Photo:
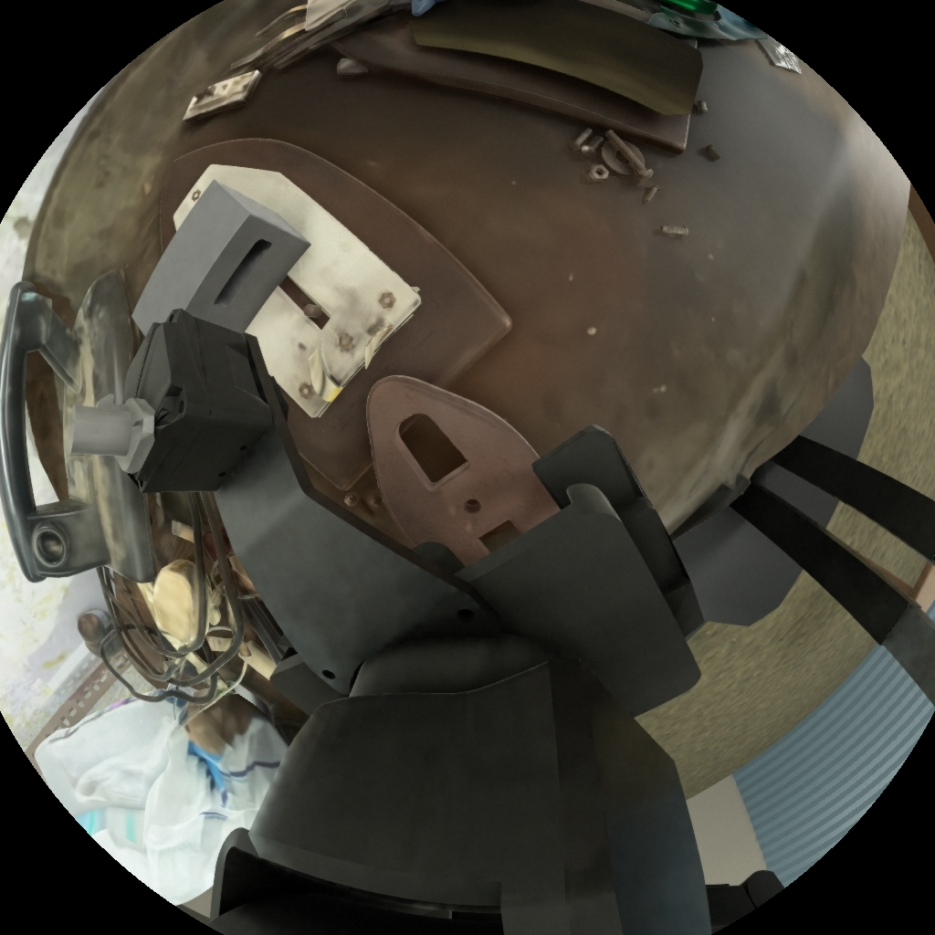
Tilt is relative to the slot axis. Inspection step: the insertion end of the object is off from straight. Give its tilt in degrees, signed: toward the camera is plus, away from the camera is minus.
4°

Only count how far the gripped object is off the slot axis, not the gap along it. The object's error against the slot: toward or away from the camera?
Away

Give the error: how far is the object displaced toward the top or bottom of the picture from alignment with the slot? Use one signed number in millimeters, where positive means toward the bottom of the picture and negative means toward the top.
-9.5 mm

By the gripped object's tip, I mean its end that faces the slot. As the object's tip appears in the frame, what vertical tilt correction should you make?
Tip tilted down

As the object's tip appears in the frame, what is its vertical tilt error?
Tip tilted up
